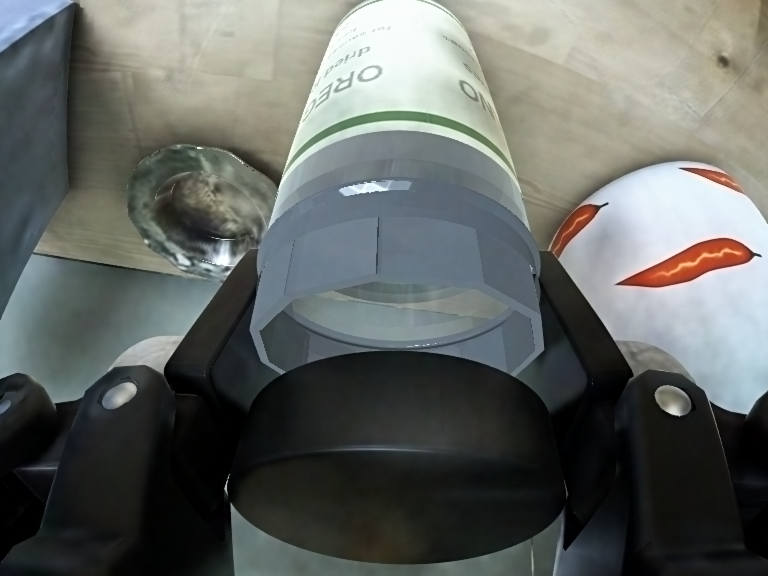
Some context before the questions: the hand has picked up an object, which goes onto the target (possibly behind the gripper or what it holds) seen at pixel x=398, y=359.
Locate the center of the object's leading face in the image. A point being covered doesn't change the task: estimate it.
(399, 452)
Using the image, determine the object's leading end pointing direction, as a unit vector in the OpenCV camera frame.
[0.04, -0.61, 0.79]
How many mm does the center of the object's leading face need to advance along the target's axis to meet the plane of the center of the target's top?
12.3 mm
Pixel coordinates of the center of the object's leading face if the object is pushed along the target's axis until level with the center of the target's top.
(399, 384)
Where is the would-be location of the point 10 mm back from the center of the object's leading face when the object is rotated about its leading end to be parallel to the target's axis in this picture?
(398, 511)
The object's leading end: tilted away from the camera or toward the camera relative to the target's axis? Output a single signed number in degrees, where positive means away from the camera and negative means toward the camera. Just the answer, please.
19.2
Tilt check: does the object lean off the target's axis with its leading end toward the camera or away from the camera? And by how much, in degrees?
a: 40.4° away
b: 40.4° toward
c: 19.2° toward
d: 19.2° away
d
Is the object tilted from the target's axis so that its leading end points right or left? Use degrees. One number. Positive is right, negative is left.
1.0
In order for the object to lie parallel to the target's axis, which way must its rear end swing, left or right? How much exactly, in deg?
right, 1.0°
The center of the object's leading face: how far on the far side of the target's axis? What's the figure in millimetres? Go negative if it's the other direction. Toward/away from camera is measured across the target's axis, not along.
11.2
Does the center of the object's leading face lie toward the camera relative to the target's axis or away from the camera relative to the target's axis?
away
